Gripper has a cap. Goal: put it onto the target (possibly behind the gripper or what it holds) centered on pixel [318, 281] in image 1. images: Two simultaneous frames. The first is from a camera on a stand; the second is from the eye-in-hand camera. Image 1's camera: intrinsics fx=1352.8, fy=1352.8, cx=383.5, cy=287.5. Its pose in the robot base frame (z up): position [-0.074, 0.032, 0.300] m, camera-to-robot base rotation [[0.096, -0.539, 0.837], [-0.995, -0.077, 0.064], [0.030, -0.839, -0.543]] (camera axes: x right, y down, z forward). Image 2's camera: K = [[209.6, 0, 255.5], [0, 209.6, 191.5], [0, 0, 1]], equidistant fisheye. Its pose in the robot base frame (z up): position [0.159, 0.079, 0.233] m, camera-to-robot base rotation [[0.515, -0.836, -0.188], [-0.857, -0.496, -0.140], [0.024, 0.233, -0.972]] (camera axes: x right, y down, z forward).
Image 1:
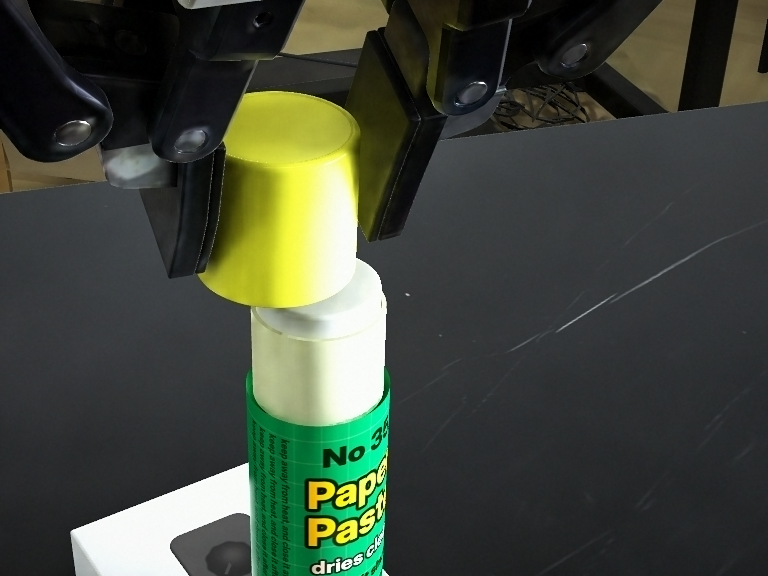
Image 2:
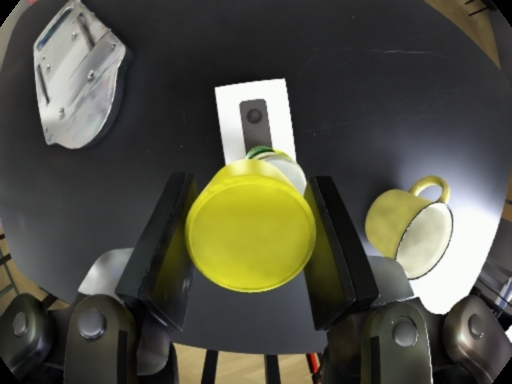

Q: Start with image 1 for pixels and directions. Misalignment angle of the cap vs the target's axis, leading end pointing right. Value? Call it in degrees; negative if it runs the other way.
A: -1
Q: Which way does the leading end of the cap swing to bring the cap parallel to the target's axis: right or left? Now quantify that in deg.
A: 1° right
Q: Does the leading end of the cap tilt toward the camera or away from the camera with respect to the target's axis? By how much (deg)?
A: 1° away
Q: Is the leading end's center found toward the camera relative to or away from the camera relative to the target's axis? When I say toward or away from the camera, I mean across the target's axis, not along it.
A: Toward
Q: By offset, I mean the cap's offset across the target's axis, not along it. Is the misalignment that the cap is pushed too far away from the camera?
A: No
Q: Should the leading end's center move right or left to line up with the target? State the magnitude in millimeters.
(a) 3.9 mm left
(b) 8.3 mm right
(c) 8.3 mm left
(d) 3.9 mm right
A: b
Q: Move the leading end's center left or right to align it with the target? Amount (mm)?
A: 8.3 mm right
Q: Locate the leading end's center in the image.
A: (275, 262)
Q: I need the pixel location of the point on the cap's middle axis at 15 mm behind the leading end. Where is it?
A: (276, 194)
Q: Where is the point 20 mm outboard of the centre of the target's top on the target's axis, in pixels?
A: (319, 192)
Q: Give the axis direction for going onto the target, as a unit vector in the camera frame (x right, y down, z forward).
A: [-0.03, 0.84, 0.54]
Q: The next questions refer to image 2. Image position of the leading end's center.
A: (249, 202)
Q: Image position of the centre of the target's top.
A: (275, 190)
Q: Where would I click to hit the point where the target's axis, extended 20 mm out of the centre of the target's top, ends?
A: (283, 205)
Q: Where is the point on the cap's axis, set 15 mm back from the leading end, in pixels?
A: (250, 219)
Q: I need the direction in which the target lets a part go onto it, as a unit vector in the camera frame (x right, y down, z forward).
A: [-0.02, -0.23, 0.97]
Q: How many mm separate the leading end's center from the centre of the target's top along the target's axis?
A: 8.1 mm
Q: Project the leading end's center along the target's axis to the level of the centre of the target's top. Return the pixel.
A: (249, 196)
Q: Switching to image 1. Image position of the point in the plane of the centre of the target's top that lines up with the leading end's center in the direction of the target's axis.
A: (276, 298)
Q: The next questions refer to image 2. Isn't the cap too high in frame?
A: No
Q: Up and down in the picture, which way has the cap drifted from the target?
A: Down
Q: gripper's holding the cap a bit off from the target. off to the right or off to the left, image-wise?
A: to the left
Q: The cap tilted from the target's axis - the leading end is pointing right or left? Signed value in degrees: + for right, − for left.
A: -1
